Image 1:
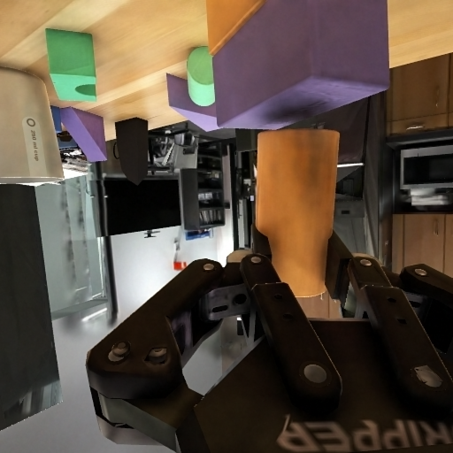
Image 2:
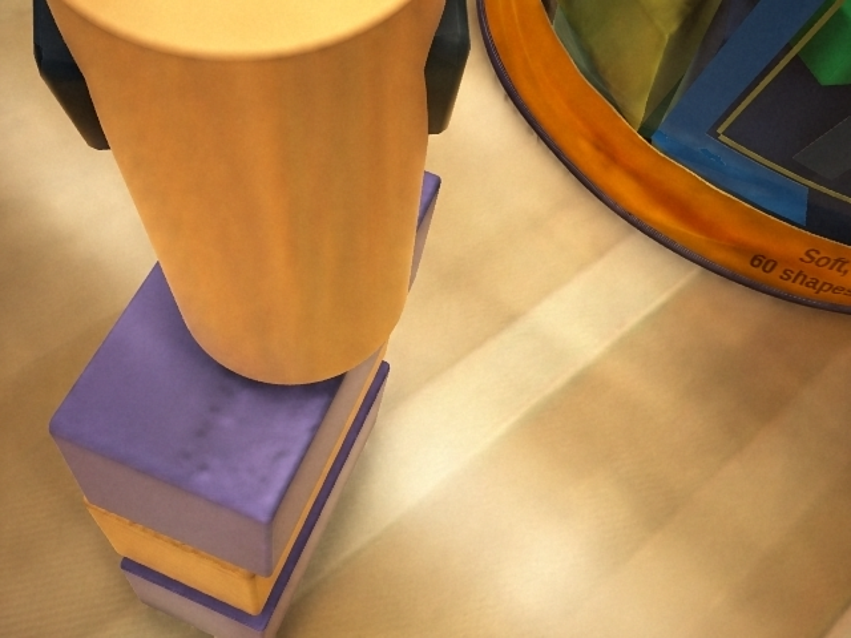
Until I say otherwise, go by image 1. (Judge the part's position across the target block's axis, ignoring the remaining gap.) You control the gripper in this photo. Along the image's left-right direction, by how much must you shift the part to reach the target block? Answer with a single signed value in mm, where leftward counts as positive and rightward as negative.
+3.7 mm
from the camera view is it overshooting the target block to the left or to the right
to the right
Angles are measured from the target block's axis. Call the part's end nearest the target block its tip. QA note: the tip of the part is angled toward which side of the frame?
Right
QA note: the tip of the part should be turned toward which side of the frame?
Left
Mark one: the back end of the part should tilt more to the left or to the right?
right
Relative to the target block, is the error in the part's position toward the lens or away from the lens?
Away from the lens
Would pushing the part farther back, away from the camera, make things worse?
Yes
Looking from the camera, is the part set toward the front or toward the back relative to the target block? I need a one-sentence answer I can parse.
It is set toward the back.
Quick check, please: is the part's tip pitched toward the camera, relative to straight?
Yes
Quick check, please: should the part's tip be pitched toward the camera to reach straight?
No
